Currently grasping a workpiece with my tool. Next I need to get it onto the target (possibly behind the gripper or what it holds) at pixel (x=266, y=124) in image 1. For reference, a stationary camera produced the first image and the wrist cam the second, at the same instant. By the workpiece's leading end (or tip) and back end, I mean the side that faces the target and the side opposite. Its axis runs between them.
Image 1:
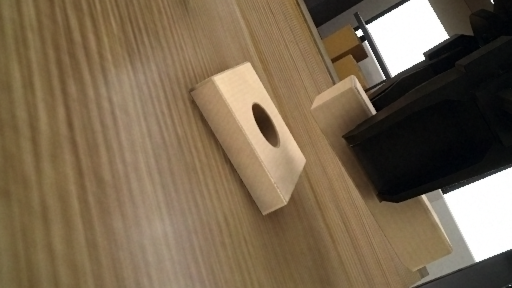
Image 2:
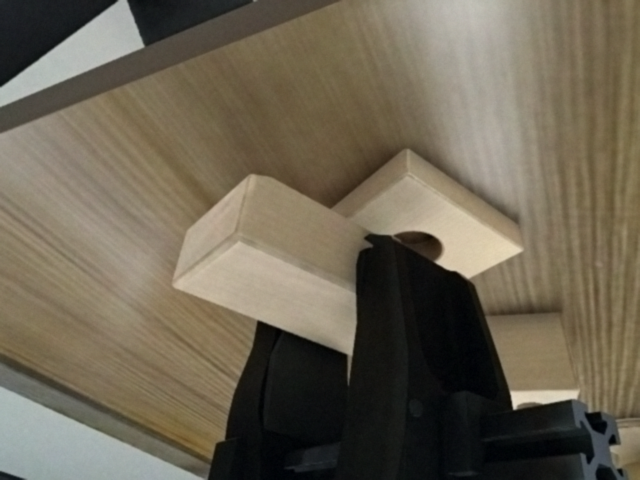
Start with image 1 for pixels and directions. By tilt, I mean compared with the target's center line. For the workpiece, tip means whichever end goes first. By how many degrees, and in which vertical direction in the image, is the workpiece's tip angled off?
4° down
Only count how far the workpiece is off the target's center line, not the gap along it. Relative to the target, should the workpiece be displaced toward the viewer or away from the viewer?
Toward the viewer
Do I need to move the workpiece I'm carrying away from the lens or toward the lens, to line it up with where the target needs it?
I need to move it toward the lens.
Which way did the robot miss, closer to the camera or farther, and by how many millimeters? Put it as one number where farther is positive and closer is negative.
+3 mm
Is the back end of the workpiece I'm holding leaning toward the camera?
No.
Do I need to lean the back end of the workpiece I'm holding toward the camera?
Yes.
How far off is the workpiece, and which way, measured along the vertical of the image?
31 mm toward the bottom
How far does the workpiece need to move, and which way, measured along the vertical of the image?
31 mm toward the top
